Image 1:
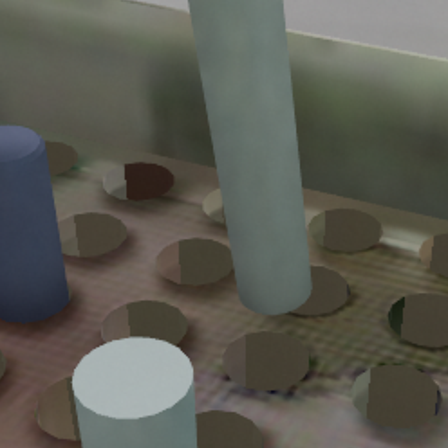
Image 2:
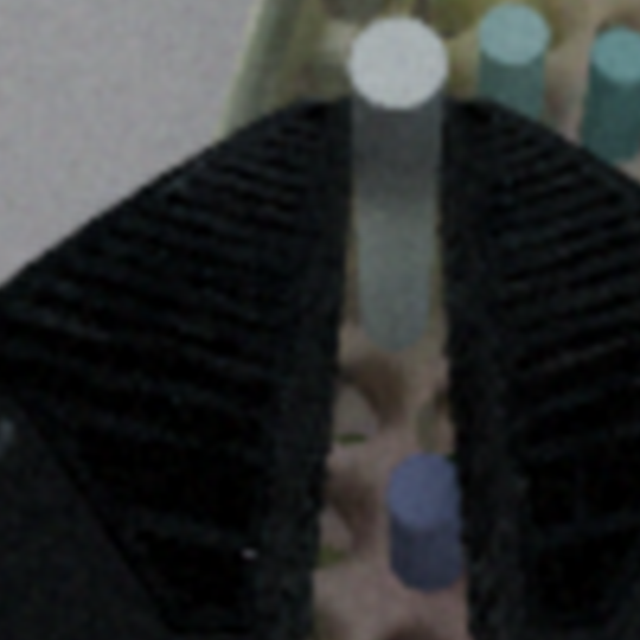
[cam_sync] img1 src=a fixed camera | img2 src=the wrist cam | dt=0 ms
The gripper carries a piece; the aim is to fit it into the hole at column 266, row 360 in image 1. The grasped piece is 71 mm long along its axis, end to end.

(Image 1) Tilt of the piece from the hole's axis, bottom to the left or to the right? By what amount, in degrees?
Right, 7 degrees

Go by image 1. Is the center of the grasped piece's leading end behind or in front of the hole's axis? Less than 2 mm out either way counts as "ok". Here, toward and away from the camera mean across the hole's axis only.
Behind

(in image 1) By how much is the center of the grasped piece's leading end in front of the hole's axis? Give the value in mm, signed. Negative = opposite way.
-10

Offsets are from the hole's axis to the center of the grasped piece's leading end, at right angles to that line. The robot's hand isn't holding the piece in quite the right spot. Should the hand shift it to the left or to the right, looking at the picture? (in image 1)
It should shift it to the left.
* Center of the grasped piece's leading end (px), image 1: (275, 294)
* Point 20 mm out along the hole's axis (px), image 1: (267, 192)
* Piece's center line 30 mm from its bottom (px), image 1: (239, 32)
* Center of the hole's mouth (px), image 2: (475, 314)
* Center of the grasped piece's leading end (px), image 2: (394, 318)
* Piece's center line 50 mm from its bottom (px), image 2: (396, 153)
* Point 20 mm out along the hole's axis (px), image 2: (478, 237)
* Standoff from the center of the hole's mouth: 1 mm
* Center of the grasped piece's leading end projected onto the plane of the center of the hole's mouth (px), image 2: (394, 321)
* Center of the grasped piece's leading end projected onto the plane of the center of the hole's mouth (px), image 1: (275, 300)

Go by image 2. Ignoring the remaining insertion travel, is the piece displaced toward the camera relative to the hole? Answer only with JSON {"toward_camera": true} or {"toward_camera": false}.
{"toward_camera": true}

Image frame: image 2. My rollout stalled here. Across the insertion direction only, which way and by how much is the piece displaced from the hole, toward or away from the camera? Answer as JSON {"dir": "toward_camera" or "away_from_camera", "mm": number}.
{"dir": "toward_camera", "mm": 1}

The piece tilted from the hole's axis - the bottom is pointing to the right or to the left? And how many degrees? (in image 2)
Left, 1 degree
